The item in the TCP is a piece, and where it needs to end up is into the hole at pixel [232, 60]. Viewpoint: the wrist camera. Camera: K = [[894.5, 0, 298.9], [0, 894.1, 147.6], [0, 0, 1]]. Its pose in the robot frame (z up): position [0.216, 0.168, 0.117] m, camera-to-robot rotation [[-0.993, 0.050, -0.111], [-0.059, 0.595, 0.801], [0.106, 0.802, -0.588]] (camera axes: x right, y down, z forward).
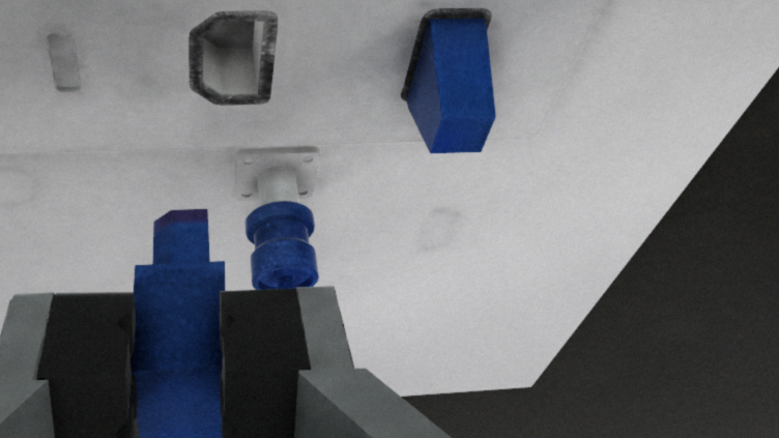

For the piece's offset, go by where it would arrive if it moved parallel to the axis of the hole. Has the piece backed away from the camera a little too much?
Yes
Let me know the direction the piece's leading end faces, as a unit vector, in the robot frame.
[-0.01, 0.13, -0.99]
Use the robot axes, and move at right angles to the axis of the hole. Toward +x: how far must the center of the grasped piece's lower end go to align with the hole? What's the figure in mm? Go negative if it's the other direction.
-9.6
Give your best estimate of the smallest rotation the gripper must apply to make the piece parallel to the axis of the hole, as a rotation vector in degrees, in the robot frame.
[-7, 0, 0]
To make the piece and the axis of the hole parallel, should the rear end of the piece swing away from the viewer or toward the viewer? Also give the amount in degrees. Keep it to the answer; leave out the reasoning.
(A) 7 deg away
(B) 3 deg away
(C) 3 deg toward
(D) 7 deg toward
A
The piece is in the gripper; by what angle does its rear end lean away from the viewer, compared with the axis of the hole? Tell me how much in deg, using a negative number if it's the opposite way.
-7
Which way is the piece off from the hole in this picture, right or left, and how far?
Left, 9.7 mm
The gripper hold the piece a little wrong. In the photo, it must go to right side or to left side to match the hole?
Right side
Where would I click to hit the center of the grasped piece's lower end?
(182, 245)
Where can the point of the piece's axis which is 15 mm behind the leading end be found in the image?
(184, 329)
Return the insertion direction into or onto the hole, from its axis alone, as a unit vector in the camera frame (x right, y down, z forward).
[-0.11, -0.80, 0.59]
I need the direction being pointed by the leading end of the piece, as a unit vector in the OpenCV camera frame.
[-0.11, -0.72, 0.69]
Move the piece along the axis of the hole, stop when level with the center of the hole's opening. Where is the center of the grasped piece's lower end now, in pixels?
(177, 93)
